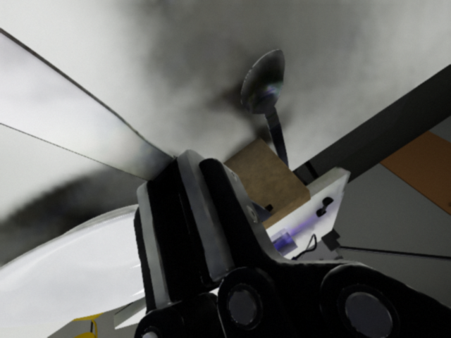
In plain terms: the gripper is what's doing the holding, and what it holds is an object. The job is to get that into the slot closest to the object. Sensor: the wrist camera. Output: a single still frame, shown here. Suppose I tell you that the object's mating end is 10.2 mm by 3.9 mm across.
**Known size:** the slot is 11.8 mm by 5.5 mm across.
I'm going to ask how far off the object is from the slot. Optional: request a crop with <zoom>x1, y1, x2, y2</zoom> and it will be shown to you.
<zoom>200, 170, 300, 270</zoom>
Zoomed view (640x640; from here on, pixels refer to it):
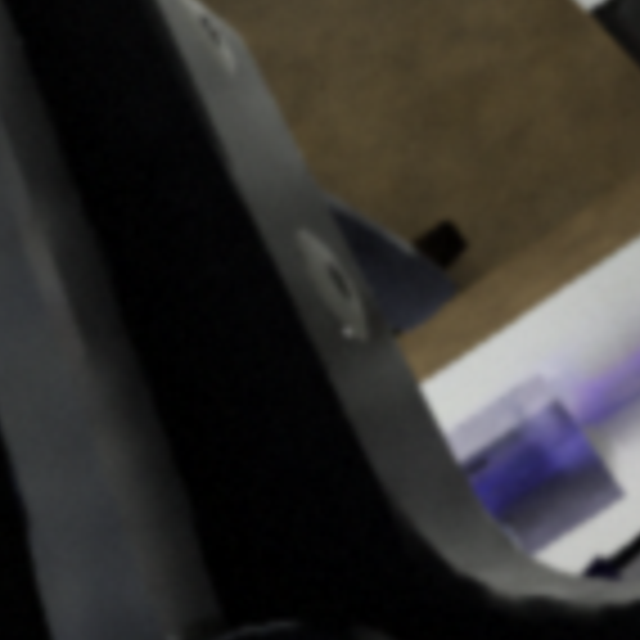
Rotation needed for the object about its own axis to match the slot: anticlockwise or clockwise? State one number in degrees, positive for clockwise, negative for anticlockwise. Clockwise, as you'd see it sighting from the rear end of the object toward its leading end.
4.5
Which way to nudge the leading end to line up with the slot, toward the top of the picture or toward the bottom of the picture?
up
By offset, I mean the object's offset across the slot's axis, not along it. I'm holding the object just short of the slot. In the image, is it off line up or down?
down
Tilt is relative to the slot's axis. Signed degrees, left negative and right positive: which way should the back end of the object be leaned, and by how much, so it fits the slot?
+4.3°
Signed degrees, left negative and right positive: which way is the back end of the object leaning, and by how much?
-4.3°
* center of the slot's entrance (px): (424, 258)
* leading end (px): (429, 304)
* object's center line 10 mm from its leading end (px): (405, 293)
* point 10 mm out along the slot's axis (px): (405, 239)
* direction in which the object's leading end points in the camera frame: [0.48, 0.34, 0.81]
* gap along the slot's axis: 0.4 mm
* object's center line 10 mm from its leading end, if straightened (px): (410, 286)
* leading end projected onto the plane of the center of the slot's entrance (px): (430, 304)
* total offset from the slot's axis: 6.1 mm
